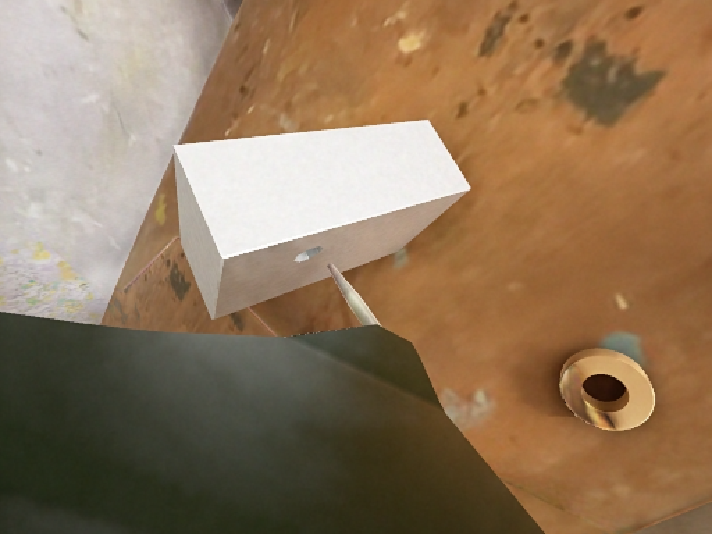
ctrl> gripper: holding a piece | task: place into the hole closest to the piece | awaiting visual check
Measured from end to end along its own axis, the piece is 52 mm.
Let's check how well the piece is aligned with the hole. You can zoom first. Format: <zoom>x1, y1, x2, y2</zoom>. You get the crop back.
<zoom>250, 210, 400, 360</zoom>
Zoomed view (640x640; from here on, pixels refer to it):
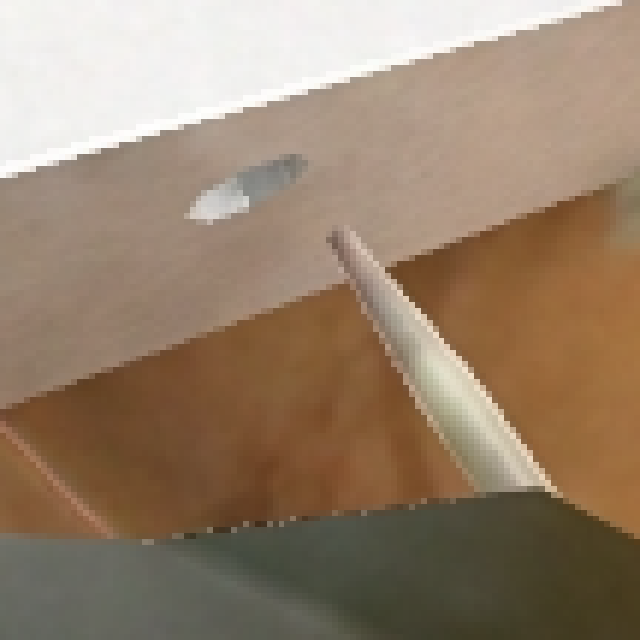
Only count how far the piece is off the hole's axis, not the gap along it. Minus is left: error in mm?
4.2 mm
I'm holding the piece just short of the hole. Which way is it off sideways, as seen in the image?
Right.
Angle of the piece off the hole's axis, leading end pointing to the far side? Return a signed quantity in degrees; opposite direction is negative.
7.7
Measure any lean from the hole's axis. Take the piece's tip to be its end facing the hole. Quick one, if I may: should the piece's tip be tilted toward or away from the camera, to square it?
Toward
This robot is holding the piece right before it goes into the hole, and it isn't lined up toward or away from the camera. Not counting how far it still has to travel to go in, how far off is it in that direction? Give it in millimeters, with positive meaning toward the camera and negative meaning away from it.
-4.4 mm
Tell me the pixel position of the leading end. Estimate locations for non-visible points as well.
[332, 228]
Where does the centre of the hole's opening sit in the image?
[249, 189]
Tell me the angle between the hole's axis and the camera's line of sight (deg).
73.2°
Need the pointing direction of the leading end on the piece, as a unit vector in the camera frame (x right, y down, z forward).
[-0.56, -0.77, 0.31]
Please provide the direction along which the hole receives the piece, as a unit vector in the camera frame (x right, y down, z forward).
[-0.45, -0.87, 0.20]
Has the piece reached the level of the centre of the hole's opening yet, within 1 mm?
No
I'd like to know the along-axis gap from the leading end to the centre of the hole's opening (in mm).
4.3 mm
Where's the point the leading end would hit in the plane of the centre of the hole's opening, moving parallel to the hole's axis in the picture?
[308, 179]
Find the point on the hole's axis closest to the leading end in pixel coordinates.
[274, 241]
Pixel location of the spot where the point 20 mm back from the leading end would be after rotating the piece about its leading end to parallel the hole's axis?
[452, 467]
